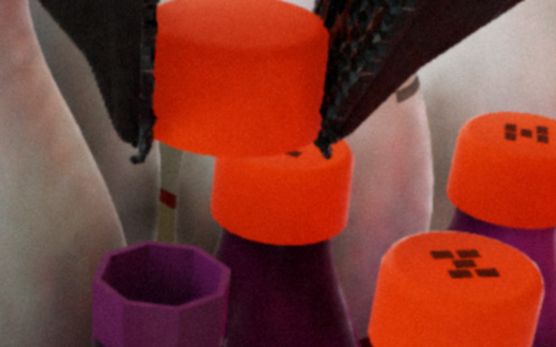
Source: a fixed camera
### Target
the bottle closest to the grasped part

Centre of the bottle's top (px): (162,273)
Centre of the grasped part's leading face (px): (230,118)
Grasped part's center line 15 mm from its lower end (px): (235,24)
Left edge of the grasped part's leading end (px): (136,113)
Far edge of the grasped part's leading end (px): (230,83)
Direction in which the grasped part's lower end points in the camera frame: [-0.05, 0.79, 0.61]
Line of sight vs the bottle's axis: 61°
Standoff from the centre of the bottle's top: 29.8 mm
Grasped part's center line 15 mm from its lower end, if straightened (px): (237,24)
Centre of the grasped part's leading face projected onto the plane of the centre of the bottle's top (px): (218,280)
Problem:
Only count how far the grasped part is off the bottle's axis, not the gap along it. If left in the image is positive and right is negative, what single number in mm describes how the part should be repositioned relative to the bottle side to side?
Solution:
+10.0 mm
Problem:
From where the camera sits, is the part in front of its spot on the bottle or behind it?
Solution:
in front
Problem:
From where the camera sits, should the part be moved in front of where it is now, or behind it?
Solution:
behind
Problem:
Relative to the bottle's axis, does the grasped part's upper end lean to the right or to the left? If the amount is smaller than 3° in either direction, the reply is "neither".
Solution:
neither
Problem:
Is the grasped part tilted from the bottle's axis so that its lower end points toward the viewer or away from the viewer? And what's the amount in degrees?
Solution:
0°
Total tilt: 1°
